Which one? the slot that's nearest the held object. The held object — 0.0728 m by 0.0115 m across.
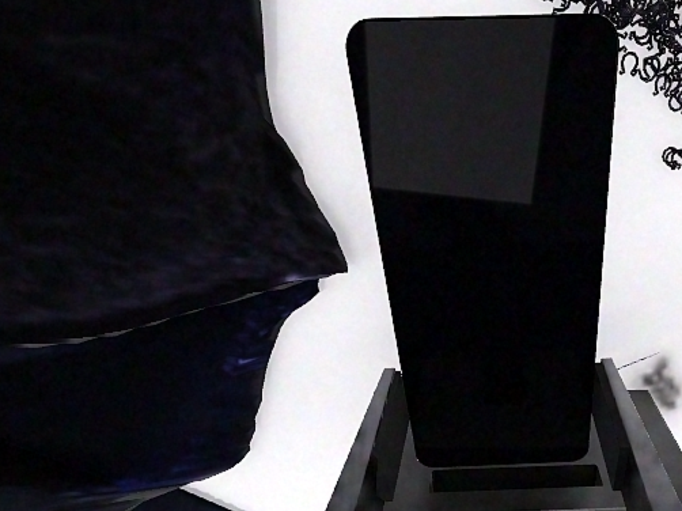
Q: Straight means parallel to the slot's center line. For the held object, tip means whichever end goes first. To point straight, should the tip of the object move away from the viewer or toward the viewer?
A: toward
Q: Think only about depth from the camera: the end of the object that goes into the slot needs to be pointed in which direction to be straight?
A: Toward the camera
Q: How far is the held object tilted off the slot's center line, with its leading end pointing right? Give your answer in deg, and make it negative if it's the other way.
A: 2
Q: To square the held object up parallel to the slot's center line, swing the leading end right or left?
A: Left
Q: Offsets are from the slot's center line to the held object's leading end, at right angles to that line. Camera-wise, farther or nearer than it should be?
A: Farther
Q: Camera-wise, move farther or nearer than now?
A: Nearer
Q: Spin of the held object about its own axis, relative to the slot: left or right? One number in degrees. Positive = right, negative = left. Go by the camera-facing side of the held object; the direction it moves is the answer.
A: -1
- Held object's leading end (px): (503,455)
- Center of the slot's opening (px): (516,477)
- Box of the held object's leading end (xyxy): [424, 442, 581, 469]
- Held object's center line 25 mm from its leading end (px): (501,410)
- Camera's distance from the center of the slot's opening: 20.3 cm
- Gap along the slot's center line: 8 mm
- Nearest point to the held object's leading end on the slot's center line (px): (516,464)
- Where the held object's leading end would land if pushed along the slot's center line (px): (503,468)
